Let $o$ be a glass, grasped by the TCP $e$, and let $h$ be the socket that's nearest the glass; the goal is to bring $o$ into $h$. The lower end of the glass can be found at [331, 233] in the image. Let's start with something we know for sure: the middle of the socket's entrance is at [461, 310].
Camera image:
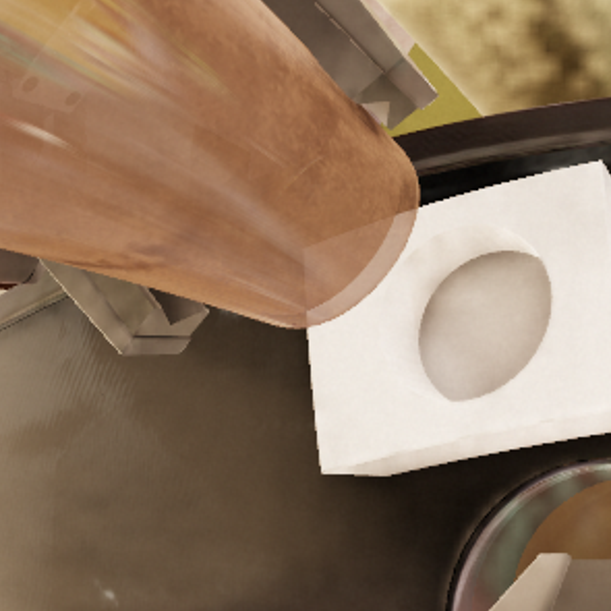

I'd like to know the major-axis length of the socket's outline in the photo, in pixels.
188

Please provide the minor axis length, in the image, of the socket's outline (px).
160

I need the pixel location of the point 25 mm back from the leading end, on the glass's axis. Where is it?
[266, 192]

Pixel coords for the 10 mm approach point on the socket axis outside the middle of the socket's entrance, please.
[447, 303]

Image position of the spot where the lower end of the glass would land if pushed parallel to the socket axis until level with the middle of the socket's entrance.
[433, 287]

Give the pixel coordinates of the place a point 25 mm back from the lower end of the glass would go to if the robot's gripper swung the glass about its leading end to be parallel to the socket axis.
[271, 202]

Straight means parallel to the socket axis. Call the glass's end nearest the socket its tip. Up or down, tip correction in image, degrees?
Up 8°

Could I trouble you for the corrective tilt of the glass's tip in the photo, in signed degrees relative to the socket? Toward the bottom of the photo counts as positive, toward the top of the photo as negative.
-8°

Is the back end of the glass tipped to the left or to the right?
left

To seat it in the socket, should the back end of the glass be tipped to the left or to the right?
right

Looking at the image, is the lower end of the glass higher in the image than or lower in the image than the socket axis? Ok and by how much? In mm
8.9 mm higher

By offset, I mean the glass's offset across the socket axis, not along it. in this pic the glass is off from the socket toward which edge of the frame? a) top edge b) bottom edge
a
